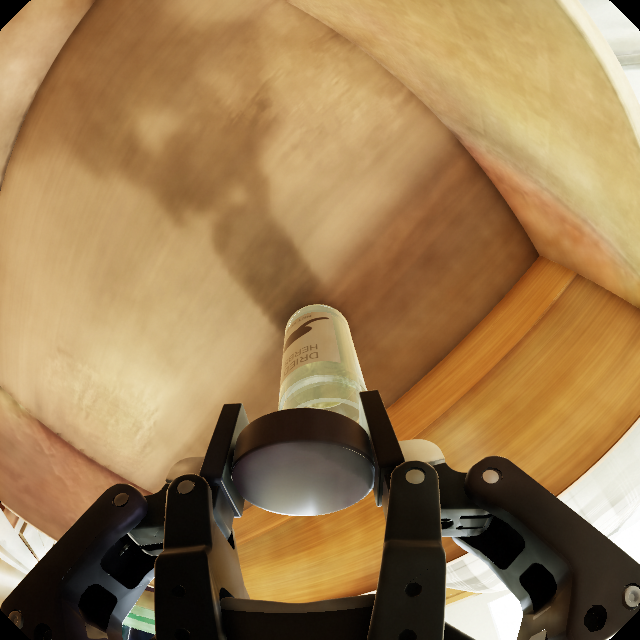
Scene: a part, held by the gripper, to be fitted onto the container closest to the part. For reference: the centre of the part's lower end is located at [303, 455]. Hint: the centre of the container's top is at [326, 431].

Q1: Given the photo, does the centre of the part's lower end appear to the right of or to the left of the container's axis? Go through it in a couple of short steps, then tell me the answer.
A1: Leading end at [303, 455], container at [326, 431]
Gap along the axis ≈ 24.7 mm
Pushed straight on, it lands at [302, 404]
Its miss has a component of 22.7 px left
Scale that way ≈ 2.49 px/mm
Offset = 22.7 / 2.49 = 9.1 mm
Answer: left

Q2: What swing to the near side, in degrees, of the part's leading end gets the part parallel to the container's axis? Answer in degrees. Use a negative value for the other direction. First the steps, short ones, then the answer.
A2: Leading end at [303, 455]
10 mm back along its center line: [304, 480]
If it were straight, that would be at [304, 480]
The difference has a component of 0.1 px to the near side
At about 1.71 px/mm, that's 0.1 / 1.71 = 0.1 mm
Its rear end leans asin(0.1 / 10) = 1° that way, so its leading end points to the far side
Answer: 1

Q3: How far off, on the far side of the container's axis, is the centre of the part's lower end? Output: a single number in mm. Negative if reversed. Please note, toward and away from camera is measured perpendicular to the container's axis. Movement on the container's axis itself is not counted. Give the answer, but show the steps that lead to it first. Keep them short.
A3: Leading end at [303, 455], container at [326, 431]
Gap along the axis ≈ 24.7 mm
Pushed straight on, it lands at [302, 404]
Its miss has a component of 28.3 px to the near side
Scale that way ≈ 1.7 px/mm
Offset = 28.3 / 1.7 = 16.6 mm
Answer: -16.6

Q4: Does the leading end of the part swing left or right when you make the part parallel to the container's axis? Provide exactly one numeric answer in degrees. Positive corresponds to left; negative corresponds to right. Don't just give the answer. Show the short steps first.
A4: Leading end at [303, 455]
10 mm back along its center line: [304, 480]
If it were straight, that would be at [304, 480]
The difference has a component of 0.2 px left
At about 3.33 px/mm, that's 0.2 / 3.33 = 0.1 mm
Its rear end leans asin(0.1 / 10) = 1° that way, so its leading end points right
Answer: 1

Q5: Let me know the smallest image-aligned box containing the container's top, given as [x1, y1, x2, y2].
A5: [281, 397, 372, 458]

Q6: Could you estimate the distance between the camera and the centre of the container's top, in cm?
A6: 12.8 cm

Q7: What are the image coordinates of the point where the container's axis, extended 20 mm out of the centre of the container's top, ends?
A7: [331, 469]

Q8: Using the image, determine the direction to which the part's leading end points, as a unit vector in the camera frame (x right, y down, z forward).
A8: [-0.06, -0.45, 0.89]

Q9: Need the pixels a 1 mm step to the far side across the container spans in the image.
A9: 1.5

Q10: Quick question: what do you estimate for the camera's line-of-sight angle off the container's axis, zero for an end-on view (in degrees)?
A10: 49°
